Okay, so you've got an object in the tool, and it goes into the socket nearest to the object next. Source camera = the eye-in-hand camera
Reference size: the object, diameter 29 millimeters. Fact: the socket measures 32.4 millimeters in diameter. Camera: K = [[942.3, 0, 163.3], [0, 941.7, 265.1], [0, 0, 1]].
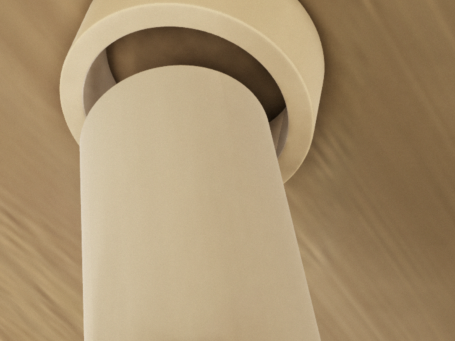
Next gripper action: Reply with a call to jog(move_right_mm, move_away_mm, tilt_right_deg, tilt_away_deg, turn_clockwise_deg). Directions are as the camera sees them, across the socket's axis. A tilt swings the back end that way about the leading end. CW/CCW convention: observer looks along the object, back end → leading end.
jog(0.0, 0.0, -16, 6, 0)
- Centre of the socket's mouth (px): [183, 116]
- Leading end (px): [174, 144]
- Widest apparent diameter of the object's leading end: 190 px
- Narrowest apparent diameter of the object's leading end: 148 px
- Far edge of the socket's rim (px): [161, 186]
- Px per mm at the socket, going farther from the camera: 4.8
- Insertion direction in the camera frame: [0.22, -0.74, 0.64]
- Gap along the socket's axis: 6.5 mm
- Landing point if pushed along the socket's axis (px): [183, 116]
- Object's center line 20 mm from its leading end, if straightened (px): [144, 238]
